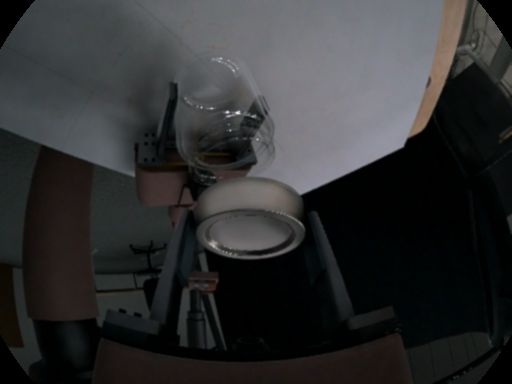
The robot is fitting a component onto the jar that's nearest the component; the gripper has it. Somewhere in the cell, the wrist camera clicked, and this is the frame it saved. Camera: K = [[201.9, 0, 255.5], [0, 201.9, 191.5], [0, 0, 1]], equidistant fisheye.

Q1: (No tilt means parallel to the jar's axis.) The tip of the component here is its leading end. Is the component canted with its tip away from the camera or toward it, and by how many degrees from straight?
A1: Tip away from the camera, 18°

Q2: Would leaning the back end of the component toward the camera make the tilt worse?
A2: Yes

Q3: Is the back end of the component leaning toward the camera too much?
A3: Yes

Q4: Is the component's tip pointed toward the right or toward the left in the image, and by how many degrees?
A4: Toward the right, 13°

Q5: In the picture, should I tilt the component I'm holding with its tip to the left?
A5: Yes

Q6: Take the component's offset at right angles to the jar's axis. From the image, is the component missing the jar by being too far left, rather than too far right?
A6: No

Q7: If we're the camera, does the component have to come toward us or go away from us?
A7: toward us

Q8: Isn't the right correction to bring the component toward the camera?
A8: Yes
